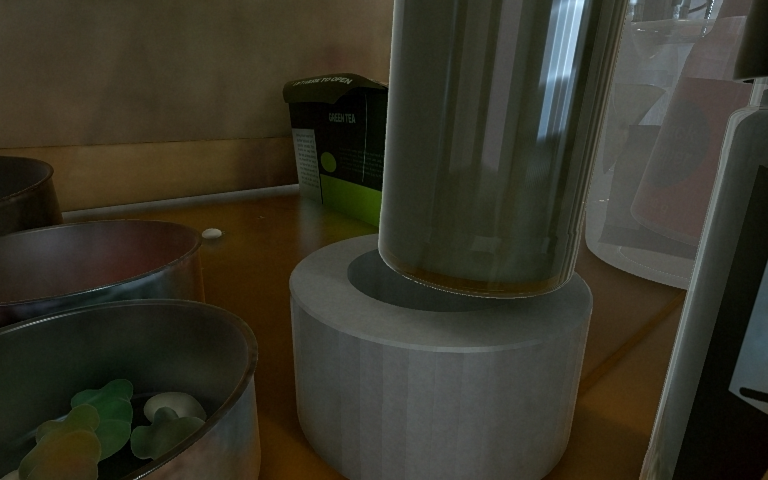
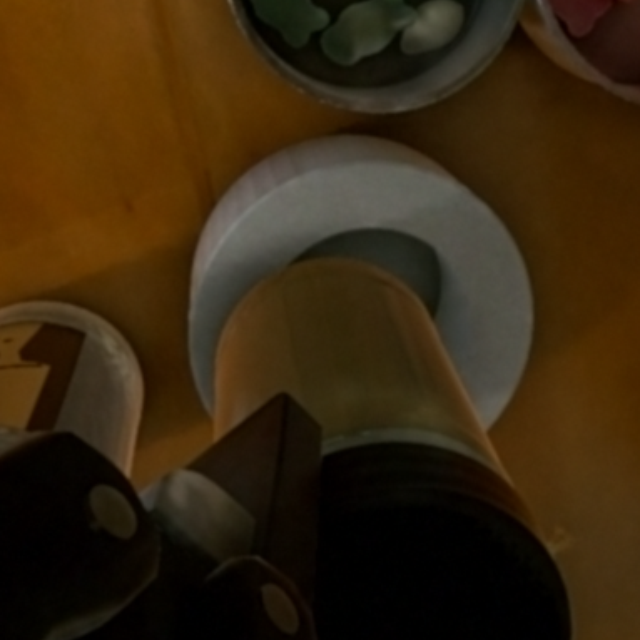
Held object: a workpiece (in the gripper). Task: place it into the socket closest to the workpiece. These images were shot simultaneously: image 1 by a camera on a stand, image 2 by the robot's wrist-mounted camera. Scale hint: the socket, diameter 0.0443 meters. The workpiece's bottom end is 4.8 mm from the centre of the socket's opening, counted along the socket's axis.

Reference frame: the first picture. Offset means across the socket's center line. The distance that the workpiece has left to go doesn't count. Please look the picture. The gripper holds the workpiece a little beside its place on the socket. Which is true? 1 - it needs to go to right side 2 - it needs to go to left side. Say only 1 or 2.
2
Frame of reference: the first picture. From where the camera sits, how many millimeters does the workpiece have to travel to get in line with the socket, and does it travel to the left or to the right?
8.3 mm, to the left
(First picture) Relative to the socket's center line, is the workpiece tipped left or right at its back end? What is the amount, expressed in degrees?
right, 2.9°
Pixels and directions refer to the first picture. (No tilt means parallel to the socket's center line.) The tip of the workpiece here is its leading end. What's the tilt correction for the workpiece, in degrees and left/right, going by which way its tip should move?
2.9° right
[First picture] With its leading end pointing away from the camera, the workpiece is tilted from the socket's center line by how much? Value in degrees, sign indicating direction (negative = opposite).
-0.7
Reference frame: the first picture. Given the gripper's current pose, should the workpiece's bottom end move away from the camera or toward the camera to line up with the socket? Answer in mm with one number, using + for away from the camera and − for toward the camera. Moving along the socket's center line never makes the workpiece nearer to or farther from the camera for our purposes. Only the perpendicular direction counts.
4.5
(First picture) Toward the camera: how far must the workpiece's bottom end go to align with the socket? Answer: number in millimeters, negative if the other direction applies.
-4.5
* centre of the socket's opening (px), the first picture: (435, 270)
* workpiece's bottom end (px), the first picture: (470, 261)
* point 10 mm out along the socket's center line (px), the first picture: (437, 232)
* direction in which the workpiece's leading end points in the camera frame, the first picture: [-0.06, 0.95, 0.30]
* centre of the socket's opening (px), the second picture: (368, 332)
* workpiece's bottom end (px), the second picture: (327, 358)
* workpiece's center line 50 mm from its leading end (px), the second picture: (356, 489)
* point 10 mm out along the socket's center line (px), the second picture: (375, 348)
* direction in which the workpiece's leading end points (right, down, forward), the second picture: [-0.21, -0.23, 0.95]
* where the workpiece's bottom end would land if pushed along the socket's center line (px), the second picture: (325, 350)
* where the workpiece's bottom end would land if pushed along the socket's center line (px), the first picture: (469, 280)
